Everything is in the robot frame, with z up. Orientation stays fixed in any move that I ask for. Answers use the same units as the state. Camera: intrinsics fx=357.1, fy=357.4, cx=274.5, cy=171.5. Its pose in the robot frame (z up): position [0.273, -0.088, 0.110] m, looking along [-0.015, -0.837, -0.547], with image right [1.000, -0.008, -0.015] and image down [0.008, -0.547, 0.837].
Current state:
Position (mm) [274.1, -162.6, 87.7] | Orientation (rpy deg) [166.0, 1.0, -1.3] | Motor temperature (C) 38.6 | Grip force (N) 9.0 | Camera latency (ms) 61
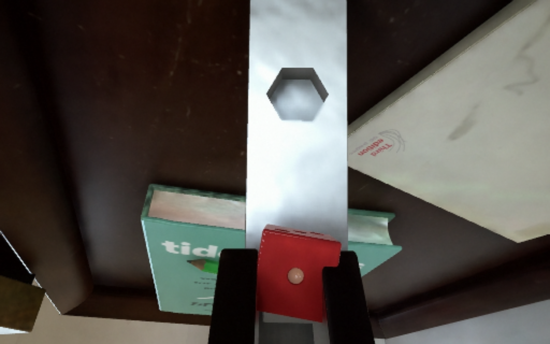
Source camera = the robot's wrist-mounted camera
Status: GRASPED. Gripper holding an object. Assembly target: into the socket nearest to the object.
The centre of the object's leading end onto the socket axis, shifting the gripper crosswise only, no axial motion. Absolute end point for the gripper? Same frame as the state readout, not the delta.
[275.1, -166.2, 94.4]
